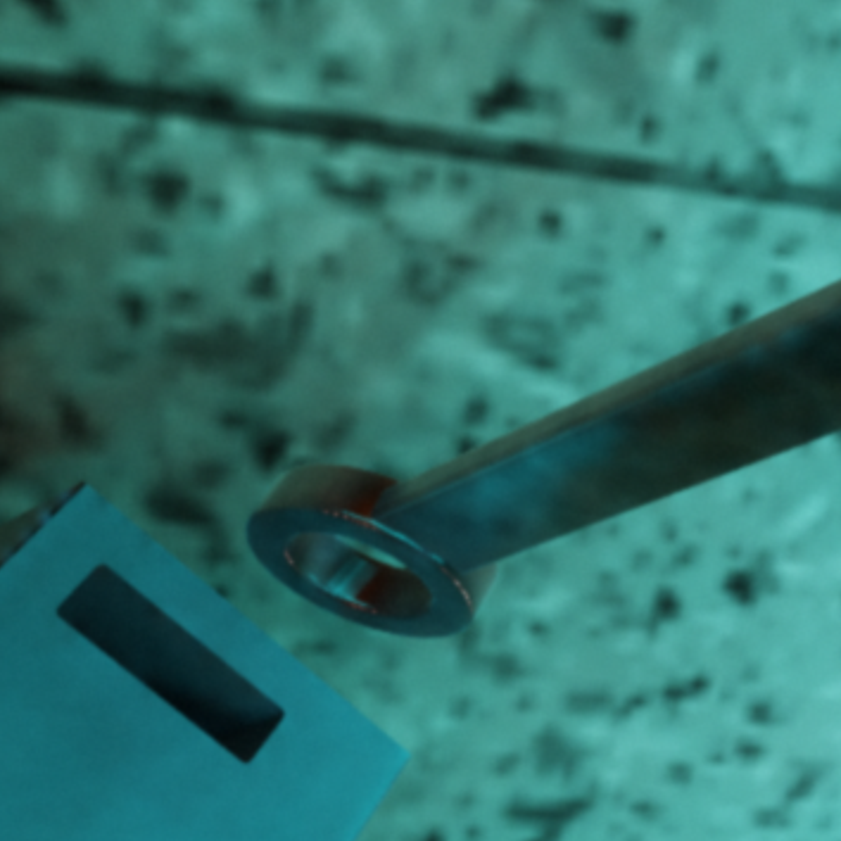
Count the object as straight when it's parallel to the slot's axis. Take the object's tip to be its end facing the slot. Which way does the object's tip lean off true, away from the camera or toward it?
Away
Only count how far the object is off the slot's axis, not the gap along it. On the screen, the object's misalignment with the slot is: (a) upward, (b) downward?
(a) upward
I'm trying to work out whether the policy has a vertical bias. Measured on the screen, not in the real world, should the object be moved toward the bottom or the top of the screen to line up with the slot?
Bottom
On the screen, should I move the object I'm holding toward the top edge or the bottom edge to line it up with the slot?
bottom
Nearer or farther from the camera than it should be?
farther
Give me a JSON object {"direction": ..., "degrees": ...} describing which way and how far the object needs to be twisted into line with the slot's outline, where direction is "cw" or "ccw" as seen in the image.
{"direction": "cw", "degrees": 7}
